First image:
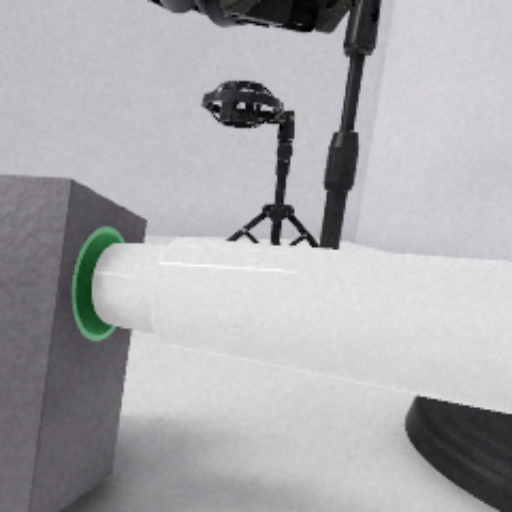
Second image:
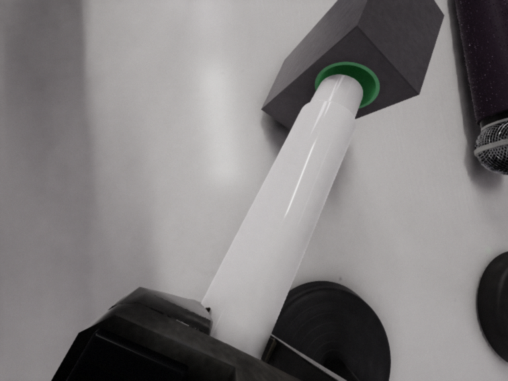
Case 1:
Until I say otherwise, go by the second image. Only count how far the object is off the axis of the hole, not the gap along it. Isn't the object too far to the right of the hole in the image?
No
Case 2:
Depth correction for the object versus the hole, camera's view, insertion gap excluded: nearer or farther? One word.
farther
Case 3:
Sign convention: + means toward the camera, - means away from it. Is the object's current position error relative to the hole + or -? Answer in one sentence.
The error is +.
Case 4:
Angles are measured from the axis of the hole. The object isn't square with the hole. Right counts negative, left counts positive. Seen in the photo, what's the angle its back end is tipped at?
2.6°
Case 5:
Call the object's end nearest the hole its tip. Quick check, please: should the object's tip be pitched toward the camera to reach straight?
Yes
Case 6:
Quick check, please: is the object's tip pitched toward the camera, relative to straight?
No
